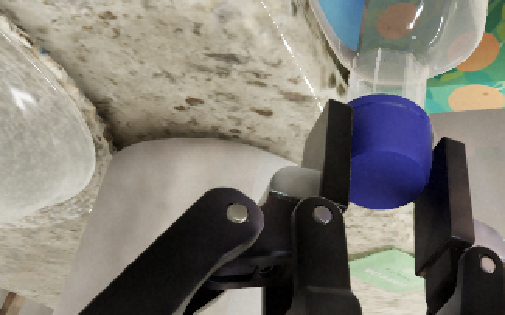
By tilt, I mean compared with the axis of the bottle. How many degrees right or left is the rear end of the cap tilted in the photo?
5° right.

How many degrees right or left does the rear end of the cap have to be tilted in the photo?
5° left.

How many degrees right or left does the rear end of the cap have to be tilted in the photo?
5° left.

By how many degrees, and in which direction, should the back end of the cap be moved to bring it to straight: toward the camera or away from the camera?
16°, away from the camera

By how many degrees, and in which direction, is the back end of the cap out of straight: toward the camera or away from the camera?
16°, toward the camera

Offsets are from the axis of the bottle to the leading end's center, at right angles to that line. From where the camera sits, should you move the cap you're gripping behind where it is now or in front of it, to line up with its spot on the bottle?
Behind

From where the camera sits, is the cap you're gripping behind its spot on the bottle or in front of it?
In front

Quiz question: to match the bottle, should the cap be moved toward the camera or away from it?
Away from it
